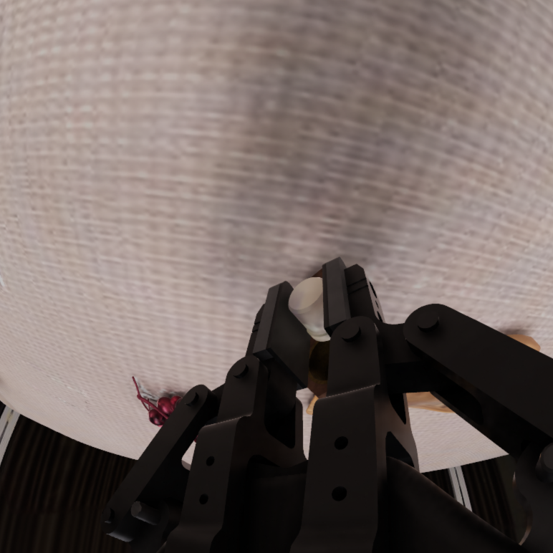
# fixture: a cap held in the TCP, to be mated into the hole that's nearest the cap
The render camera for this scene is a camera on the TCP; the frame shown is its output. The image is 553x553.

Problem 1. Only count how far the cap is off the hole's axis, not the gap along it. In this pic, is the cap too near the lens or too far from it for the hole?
Too near

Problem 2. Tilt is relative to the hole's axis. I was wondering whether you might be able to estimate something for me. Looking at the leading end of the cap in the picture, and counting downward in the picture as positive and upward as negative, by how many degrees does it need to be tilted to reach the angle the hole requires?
-10°

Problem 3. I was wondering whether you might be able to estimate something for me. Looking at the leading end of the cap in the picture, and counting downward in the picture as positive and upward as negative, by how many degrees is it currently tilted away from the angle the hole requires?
+10°

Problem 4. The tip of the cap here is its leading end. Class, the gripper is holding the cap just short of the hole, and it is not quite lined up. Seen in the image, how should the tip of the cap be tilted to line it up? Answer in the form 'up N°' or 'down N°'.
up 10°

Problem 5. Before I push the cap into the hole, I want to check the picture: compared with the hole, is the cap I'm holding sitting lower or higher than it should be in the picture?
higher

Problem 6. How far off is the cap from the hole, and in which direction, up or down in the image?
11.1 mm up

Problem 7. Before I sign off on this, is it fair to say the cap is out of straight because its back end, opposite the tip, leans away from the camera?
No

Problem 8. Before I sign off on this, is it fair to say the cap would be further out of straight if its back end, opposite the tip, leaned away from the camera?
No
